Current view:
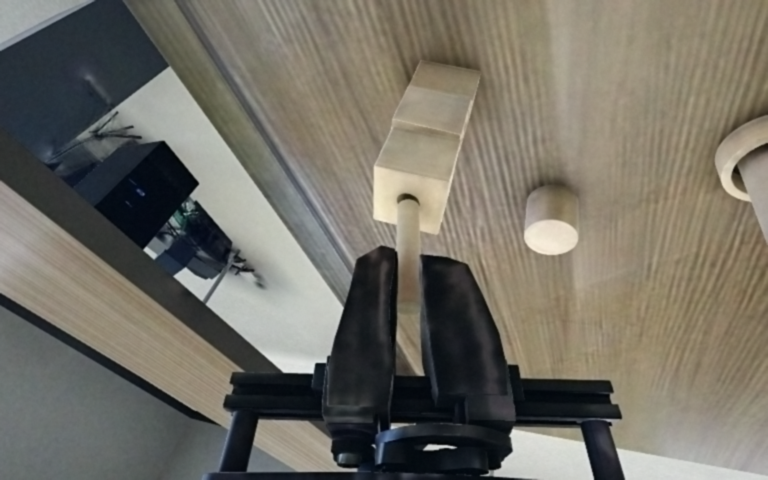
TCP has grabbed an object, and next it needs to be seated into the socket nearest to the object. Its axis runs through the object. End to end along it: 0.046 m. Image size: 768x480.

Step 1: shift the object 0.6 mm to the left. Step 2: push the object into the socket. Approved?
Not yet. Tilt the object's tail end 14° to the left and 4° away from the viewer, pivoting on its leading end. Then make that move, and push it straight in.
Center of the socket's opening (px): [408, 202]
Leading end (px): [408, 206]
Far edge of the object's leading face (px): [405, 214]
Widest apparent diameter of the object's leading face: 22 px
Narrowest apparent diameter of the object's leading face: 16 px
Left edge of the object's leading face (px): [397, 204]
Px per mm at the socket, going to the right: 2.5
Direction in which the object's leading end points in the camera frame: [0.03, -0.76, 0.65]
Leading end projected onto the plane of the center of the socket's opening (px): [409, 202]
